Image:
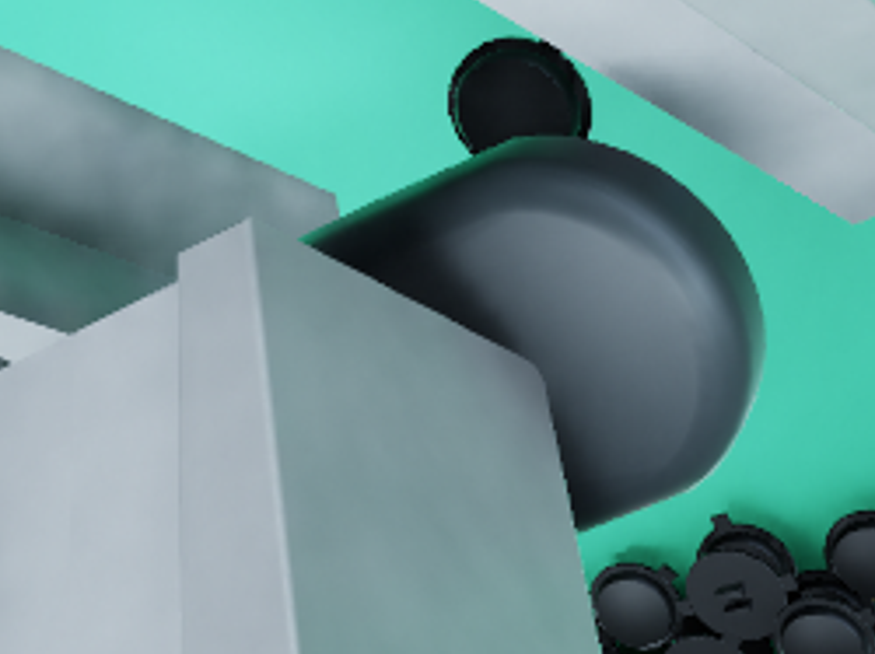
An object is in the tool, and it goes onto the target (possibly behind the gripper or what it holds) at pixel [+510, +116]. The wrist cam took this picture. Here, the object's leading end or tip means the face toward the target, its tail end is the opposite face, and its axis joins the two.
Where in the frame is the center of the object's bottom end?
(398, 389)
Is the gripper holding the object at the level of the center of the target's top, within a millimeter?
no
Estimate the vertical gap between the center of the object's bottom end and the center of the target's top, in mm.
39.9
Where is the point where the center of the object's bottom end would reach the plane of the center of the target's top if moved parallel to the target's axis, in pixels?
(581, 142)
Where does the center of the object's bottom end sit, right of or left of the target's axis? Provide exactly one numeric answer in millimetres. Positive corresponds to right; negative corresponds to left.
+5.6
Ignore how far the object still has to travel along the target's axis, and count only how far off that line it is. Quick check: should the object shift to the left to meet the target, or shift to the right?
It should shift to the left.
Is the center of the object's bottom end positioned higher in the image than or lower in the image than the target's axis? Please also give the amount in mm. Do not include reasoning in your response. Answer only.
1.2 mm lower
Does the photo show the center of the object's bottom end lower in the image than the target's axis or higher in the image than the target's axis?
lower
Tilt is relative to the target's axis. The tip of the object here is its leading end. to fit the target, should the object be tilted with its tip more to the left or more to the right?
left
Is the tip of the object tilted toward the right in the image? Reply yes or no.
yes
